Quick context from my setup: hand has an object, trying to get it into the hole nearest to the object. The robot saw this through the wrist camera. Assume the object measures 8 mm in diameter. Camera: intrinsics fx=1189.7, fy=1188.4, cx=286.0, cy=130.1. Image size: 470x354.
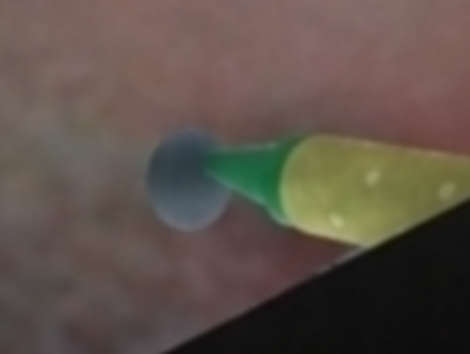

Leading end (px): (209, 162)
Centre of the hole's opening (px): (190, 179)
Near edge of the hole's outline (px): (146, 176)
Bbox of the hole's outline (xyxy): [146, 128, 233, 229]
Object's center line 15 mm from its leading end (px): (325, 185)
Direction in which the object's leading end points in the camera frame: [-0.67, -0.10, 0.74]
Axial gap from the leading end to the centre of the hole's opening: 3 mm
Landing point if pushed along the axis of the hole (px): (192, 161)
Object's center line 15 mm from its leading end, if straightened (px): (308, 167)
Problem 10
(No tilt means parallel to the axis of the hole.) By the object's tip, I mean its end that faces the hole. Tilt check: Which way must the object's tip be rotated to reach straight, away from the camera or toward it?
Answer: The tip must be rotated 7° away from the camera.
